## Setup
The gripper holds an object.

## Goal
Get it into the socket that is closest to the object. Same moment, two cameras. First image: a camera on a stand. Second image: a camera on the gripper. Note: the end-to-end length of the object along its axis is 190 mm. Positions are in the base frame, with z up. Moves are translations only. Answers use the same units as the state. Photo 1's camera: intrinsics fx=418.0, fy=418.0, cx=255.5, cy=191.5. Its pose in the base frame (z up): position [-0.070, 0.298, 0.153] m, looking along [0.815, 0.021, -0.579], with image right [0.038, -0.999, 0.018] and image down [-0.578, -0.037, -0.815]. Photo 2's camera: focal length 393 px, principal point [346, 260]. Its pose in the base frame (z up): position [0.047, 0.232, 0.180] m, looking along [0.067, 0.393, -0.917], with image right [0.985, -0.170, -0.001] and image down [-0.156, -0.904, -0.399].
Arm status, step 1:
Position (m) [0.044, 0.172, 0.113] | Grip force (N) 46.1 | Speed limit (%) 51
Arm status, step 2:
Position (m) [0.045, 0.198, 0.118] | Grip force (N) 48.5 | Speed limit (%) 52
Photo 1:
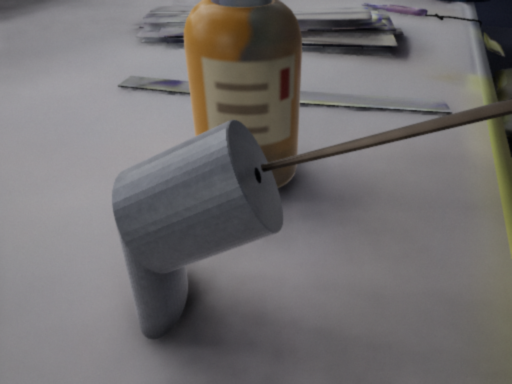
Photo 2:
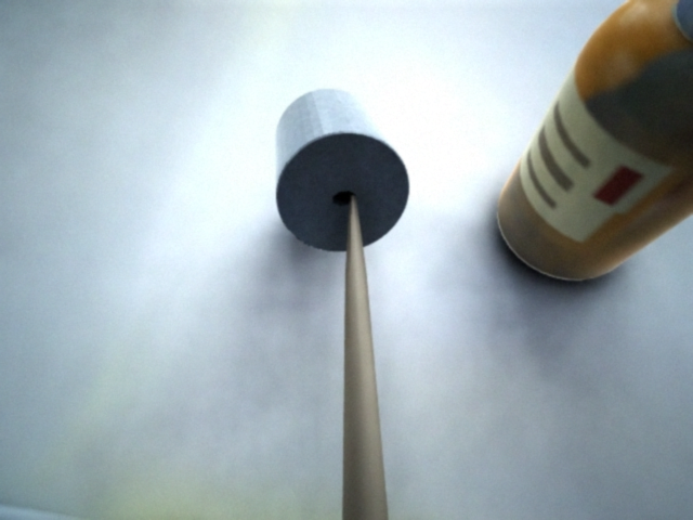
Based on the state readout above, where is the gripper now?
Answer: [0.045, 0.198, 0.118]
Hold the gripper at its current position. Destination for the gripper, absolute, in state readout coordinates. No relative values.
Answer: [0.045, 0.198, 0.118]
